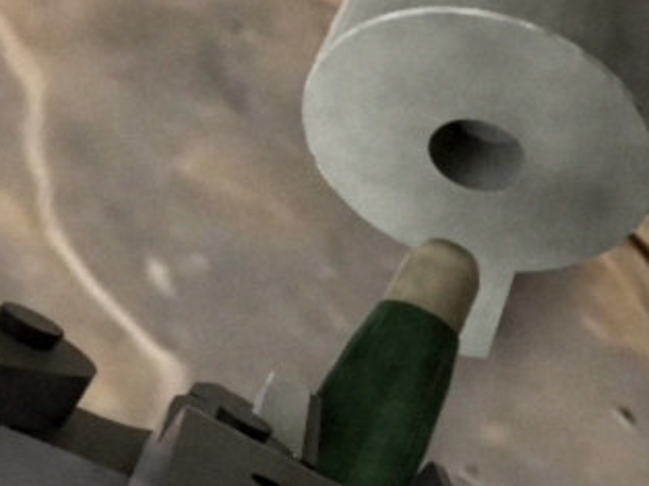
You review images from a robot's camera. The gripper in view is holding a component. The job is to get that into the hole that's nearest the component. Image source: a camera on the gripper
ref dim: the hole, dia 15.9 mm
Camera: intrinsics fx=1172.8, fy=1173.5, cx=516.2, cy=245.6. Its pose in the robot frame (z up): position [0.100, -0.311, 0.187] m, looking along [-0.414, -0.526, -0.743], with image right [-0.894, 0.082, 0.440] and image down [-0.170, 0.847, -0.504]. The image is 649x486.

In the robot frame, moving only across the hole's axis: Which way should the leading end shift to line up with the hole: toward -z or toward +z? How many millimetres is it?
9.1 mm -z
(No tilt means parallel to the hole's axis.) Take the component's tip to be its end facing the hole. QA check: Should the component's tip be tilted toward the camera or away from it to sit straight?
The tip should be tilted 10° away from the camera.
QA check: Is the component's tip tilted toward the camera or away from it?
The tip is tilted 10° toward the camera.
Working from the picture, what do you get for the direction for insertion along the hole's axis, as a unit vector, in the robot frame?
[-0.31, -0.95, 0.00]
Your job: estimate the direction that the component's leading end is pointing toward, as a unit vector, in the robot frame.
[-0.39, -0.90, 0.21]
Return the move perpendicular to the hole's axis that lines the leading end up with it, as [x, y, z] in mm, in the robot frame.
[-1.3, 0.4, -9.1]
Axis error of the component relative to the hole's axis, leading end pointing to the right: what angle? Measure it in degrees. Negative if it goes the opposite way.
8
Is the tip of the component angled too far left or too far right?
Too far right
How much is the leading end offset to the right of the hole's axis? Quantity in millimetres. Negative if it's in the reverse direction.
0.7
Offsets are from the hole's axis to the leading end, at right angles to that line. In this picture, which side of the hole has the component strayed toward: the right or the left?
It has strayed toward the right.
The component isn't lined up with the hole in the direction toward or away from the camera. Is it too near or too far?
Too near
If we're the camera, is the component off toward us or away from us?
toward us
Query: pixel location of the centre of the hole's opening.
(477, 156)
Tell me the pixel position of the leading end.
(453, 250)
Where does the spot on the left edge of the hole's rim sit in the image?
(428, 141)
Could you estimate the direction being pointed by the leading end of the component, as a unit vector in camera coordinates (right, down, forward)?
[0.37, -0.80, 0.48]
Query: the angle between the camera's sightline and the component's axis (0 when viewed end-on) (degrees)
63
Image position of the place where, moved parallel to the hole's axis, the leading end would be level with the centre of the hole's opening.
(494, 119)
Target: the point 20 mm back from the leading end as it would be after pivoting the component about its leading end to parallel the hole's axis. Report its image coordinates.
(416, 370)
